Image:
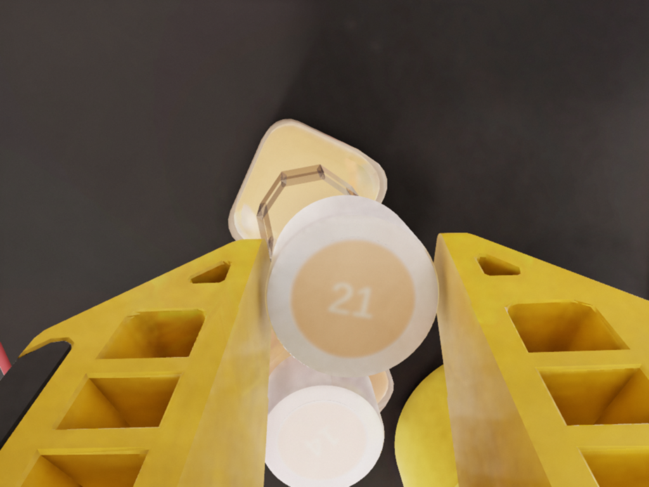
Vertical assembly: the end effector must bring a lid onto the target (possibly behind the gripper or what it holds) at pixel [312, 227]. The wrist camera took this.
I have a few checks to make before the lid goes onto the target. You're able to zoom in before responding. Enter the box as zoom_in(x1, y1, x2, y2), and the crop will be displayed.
zoom_in(190, 110, 440, 360)
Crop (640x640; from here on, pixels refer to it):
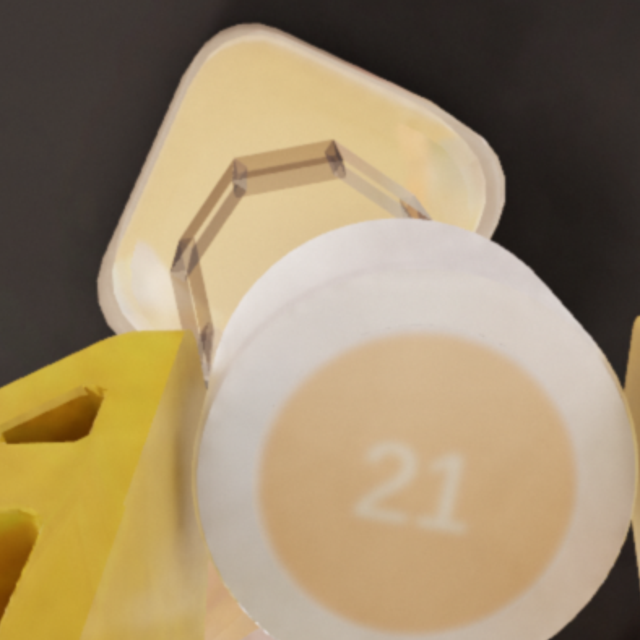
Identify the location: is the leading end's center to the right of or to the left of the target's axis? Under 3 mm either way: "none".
Right
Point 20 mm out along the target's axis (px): (324, 367)
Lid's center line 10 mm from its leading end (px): (407, 443)
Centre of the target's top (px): (312, 301)
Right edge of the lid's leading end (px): (584, 401)
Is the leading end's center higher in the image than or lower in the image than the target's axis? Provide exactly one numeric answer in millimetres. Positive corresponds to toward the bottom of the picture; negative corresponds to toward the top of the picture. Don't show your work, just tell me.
5.9
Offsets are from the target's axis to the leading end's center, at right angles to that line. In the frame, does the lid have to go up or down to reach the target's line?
It has to go up in the frame.
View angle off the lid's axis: 16°
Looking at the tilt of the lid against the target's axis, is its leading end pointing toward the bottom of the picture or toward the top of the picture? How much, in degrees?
1° down
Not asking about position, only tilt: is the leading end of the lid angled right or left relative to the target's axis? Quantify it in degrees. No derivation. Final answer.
2° right
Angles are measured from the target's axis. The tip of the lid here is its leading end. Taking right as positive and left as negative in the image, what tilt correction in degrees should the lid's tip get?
-2°
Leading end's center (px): (397, 403)
